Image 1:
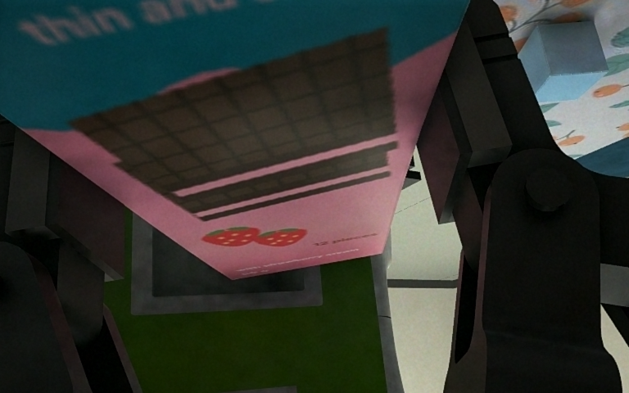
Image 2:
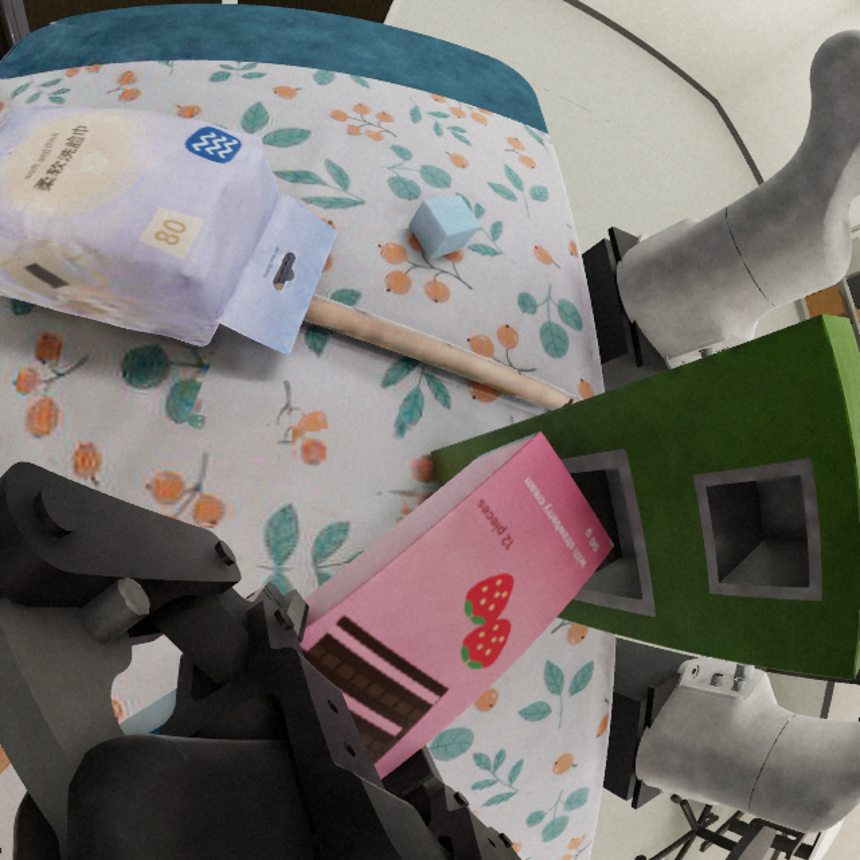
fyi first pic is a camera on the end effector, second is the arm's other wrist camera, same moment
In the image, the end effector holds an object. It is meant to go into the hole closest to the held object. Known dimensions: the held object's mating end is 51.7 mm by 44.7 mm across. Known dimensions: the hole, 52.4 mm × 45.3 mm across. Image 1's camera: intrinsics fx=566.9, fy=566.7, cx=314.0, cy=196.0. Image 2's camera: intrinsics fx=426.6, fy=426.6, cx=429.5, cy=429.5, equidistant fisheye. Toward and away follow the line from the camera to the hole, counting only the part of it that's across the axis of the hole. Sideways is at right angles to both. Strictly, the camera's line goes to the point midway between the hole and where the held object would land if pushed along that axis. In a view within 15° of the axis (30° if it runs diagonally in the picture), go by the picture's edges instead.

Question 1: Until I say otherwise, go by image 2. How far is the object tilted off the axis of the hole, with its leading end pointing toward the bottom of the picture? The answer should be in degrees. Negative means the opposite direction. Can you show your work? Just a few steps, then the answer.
Leading end at (544,496)
50 mm back along its center line: (453,583)
If it were straight, that would be at (428,534)
The difference has a component of 53.9 px toward the bottom of the picture
At about 2.93 px/mm, that's 53.9 / 2.93 = 18.4 mm
Its rear end leans asin(18.4 / 50) = 22° that way, so its leading end points toward the top of the picture
Answer: -22

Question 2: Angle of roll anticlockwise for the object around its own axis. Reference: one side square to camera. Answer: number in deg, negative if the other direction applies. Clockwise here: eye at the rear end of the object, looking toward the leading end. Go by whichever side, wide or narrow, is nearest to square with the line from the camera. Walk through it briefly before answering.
Across its leading end, its midline runs from (508,442) to (577,546)
Square to the camera, that would run from (498,450) to (589,542)
So it's rolled about 20° clockwise
Answer: -20

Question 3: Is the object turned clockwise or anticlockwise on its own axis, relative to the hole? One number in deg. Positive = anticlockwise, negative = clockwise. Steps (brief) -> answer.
Across its leading end, its midline runs from (508,442) to (577,546)
Matched to the hole, that would run from (510,441) to (574,546)
So it's rolled about 4° anticlockwise
Answer: 4

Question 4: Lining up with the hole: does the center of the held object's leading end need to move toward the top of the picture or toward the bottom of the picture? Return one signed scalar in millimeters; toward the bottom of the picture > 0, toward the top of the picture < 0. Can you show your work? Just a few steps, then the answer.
Leading end at (544,496), hole at (591,534)
Gap along the axis ≈ 15.5 mm
Pushed straight in, it lands at (573,486)
Its miss has a component of 51.8 px toward the top of the picture
Scale that way ≈ 2.43 px/mm
Offset = 51.8 / 2.43 = 21.3 mm
Answer: 21.3
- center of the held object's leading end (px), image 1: (297,203)
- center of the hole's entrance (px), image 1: (229,229)
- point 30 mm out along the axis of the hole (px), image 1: (247,201)
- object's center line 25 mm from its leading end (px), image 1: (291,181)
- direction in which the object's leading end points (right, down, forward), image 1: [0.05, 0.27, 0.96]
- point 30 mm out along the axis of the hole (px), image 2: (534,560)
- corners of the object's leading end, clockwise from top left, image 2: (480,454), (542,427), (616,544), (544,547)
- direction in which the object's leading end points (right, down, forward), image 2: [0.73, -0.52, 0.44]
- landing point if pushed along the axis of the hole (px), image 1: (285,217)

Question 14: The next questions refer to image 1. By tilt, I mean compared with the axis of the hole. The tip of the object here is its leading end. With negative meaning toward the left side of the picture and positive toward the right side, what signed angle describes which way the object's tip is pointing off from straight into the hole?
+21°

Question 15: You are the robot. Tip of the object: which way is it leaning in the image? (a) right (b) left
a

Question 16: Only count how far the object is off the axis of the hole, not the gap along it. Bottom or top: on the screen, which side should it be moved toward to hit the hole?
bottom
